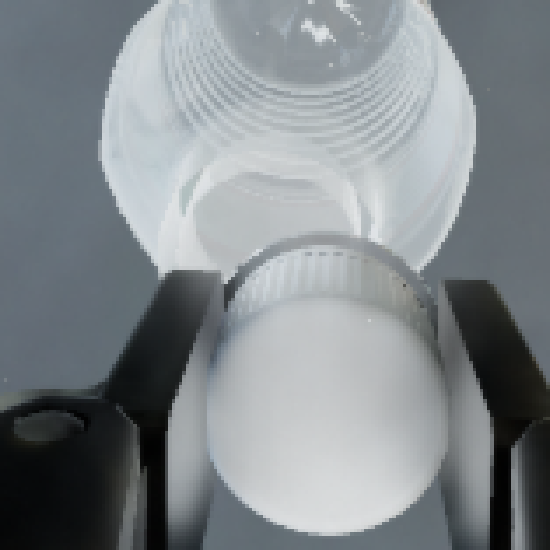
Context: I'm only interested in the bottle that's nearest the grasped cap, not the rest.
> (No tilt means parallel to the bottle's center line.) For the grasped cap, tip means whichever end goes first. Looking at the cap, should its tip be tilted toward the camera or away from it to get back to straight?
toward
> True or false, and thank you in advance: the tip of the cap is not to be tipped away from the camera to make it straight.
True
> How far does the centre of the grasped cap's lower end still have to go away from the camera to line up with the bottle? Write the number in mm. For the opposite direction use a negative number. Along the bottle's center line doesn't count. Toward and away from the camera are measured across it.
-7.6
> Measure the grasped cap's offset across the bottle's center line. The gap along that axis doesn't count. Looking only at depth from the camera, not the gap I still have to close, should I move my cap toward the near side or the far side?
Toward the near side.
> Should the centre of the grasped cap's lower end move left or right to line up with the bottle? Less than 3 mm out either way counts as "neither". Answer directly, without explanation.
Left
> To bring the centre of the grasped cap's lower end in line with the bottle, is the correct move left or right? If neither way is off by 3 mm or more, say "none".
Left
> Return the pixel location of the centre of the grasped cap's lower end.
(326, 344)
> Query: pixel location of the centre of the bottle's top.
(268, 258)
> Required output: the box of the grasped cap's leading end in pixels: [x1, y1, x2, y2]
[208, 229, 445, 457]
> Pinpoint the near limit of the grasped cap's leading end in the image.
(335, 229)
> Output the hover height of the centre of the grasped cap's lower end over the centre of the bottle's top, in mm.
4.7
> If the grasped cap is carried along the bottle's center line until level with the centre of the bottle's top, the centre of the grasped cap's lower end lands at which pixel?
(326, 324)
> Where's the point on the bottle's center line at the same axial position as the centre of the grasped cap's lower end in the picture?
(265, 276)
